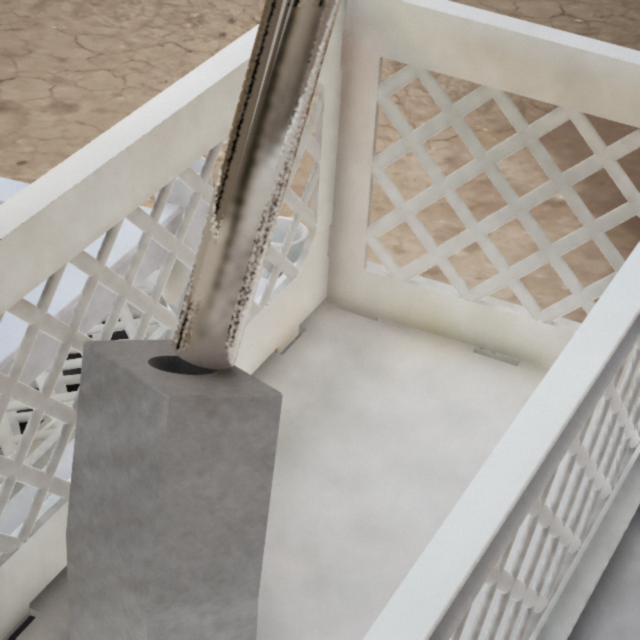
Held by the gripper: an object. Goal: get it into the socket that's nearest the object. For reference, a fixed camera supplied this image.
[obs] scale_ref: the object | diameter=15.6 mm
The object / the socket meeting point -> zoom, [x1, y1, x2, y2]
[80, 150, 360, 430]
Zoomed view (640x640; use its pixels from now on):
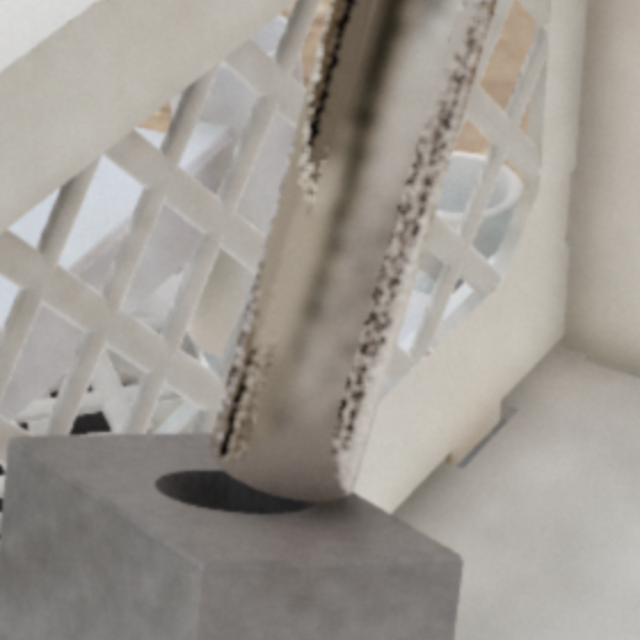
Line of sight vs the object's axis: 65.3°
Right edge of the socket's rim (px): x=318, y=500
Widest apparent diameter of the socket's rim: 164 px
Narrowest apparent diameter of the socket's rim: 41 px
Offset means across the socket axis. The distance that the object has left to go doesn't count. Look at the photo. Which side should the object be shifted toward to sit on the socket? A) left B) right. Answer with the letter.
A
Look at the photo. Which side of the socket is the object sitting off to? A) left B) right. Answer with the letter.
B
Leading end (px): x=282, y=464
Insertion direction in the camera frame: [-0.12, 0.97, 0.22]
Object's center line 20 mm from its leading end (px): x=331, y=291
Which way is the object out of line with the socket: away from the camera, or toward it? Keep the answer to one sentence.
It is out of line away from the camera.
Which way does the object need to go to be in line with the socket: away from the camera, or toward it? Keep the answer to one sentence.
It needs to go toward the camera.
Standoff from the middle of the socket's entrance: 2.9 mm
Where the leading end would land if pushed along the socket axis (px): x=279, y=491
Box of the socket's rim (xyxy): [154, 470, 317, 513]
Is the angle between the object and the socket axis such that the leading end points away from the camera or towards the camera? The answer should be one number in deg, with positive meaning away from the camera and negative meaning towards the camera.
+11.0
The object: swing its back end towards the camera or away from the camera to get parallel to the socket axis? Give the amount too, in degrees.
11.0° away
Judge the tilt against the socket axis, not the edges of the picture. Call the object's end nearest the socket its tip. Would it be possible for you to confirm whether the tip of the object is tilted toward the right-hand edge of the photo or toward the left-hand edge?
It is tilted toward the left-hand edge.
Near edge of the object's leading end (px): x=277, y=496
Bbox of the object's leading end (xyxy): [208, 428, 355, 501]
